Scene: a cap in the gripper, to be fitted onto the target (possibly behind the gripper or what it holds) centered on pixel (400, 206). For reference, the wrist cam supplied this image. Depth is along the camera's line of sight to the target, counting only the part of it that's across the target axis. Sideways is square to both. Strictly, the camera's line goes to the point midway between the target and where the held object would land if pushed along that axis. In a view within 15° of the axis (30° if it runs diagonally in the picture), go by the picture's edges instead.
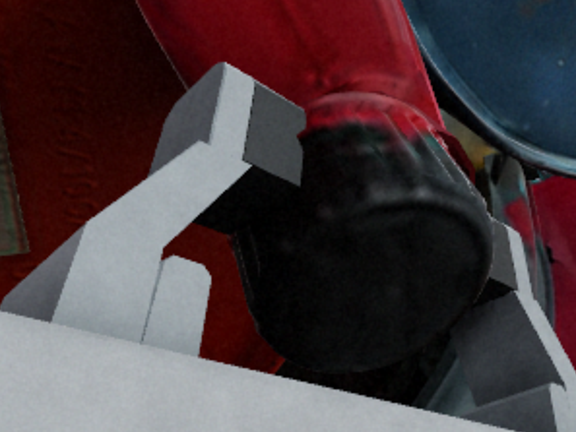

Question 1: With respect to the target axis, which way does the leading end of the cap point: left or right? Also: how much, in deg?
right, 6.1 deg

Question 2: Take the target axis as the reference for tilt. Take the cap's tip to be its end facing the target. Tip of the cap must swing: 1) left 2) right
1

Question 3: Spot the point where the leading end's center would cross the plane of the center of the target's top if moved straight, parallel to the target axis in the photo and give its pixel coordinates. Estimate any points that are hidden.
[335, 186]

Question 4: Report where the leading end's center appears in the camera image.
[342, 196]

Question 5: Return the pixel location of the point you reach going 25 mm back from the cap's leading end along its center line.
[383, 279]

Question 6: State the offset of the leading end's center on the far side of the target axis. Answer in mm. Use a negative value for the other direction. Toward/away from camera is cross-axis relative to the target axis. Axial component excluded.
-15

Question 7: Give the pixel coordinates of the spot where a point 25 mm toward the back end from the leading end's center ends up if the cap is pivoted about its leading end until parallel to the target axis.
[392, 265]

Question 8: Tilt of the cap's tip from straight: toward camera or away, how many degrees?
Toward, 2.7°

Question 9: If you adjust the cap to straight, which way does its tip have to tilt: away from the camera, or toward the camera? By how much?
Away from the camera, 2.7 degrees

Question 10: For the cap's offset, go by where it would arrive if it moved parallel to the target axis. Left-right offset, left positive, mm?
8 mm

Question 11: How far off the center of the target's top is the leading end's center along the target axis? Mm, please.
5 mm

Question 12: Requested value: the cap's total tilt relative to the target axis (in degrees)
6.7 deg
